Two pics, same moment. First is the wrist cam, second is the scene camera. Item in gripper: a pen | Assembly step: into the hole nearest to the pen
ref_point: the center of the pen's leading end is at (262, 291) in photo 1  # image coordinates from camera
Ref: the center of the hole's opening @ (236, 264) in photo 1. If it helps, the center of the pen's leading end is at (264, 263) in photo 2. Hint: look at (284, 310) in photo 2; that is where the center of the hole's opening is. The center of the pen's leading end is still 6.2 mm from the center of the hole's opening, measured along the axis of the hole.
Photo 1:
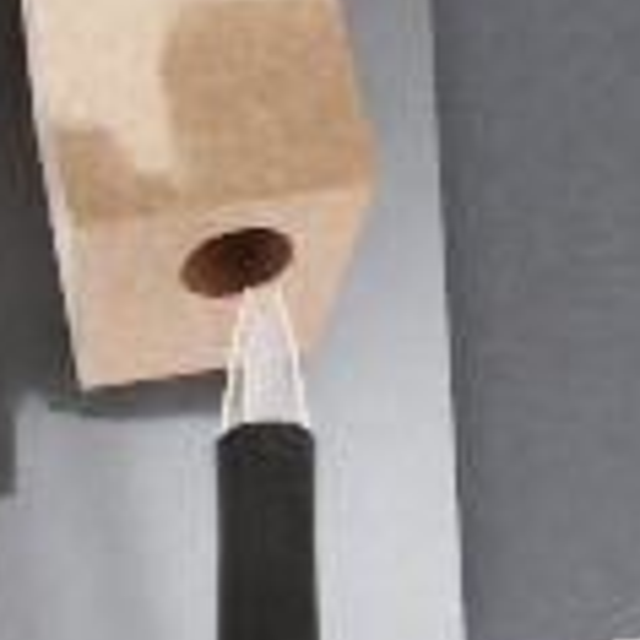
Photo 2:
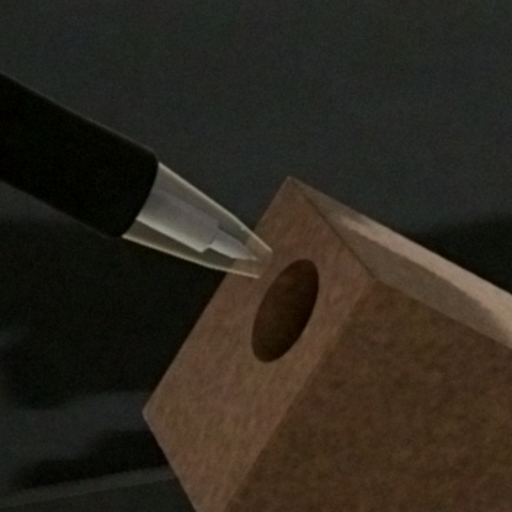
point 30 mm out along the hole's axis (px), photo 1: (285, 511)
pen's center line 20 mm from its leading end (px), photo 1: (265, 466)
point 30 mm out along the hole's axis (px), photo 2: (70, 204)
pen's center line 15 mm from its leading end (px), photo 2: (152, 205)
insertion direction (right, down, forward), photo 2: [0.77, 0.36, 0.53]
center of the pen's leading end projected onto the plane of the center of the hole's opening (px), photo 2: (306, 285)
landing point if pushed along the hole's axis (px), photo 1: (252, 240)
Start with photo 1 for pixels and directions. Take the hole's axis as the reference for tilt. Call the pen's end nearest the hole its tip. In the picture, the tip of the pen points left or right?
right
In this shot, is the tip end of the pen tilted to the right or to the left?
It's tilted to the right.
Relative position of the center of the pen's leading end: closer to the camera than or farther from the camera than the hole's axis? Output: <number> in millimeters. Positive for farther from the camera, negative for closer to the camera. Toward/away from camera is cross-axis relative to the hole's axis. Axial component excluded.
-4
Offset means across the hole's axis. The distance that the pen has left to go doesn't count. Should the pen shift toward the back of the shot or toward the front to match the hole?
Toward the back
